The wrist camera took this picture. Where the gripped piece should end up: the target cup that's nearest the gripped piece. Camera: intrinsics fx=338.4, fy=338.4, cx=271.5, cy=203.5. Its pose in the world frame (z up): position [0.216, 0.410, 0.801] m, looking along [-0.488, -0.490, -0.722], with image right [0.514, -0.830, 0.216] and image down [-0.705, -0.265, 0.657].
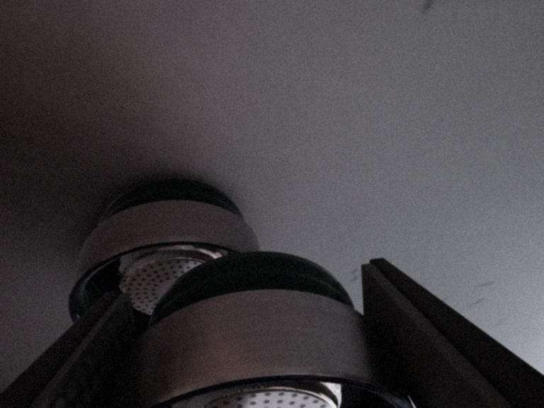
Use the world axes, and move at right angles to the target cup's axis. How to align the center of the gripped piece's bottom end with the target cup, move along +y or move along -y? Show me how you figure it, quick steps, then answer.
Move right ≈ -24.2 mm, along [0.47, -0.88, 0.00]
Move farther from the camera ≈ 13.2 mm, along [-0.88, -0.47, 0.00]
y: -24.2 × -0.88 + 13.2 × -0.47 = 15.1 mm
Answer: +y
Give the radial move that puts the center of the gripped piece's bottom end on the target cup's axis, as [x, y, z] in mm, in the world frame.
[-23.0, 15.1, 0.0]
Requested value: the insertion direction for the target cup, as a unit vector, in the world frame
[0.00, 0.00, -1.00]
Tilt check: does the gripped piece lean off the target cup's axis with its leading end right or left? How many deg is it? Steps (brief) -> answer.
Leading end at (254, 325)
20 mm back along its center line: (258, 390)
If it were straight, that would be at (267, 395)
The difference has a component of 9.2 px left
At about 3.86 px/mm, that's 9.2 / 3.86 = 2.4 mm
Its back end leans asin(2.4 / 20) = 7° that way, so its leading end points right
Answer: right, 7°
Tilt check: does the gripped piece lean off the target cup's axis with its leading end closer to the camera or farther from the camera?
farther
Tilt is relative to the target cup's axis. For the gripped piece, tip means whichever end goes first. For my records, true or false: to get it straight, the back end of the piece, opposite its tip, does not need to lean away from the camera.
False
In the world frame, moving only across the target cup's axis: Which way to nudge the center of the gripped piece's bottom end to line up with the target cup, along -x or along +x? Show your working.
Move right ≈ -24.2 mm, along [0.47, -0.88, 0.00]
Move farther from the camera ≈ 13.2 mm, along [-0.88, -0.47, 0.00]
x: -24.2 × 0.47 + 13.2 × -0.88 = -23.0 mm
Answer: -x
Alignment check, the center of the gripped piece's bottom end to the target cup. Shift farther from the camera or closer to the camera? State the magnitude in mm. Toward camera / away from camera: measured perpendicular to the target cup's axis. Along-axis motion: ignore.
farther, 13.2 mm
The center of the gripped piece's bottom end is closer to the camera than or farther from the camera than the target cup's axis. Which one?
closer
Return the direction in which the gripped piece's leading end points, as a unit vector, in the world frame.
[-0.09, -0.18, -0.98]
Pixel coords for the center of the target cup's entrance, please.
(176, 306)
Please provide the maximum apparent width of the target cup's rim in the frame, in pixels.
191 px
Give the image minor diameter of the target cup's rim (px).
104 px
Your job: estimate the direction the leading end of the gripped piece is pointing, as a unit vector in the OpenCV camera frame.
[-0.11, -0.53, 0.84]
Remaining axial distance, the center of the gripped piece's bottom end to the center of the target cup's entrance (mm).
19.0 mm
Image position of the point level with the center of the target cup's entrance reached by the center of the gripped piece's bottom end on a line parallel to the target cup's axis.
(244, 275)
